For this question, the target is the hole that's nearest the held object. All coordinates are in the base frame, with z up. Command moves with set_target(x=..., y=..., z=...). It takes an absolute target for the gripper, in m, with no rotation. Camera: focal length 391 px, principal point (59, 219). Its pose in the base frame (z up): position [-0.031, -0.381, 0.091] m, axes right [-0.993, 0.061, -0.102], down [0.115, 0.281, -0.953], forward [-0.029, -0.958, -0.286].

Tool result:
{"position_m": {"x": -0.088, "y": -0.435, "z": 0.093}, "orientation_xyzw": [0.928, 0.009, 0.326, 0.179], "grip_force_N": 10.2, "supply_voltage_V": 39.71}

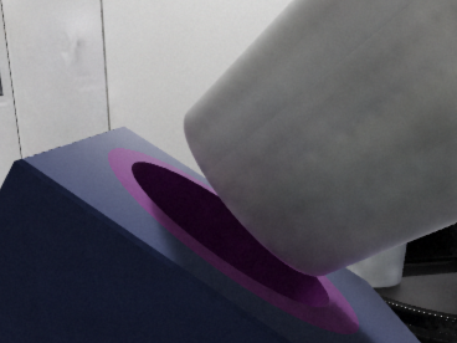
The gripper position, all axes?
{"x": -0.088, "y": -0.435, "z": 0.093}
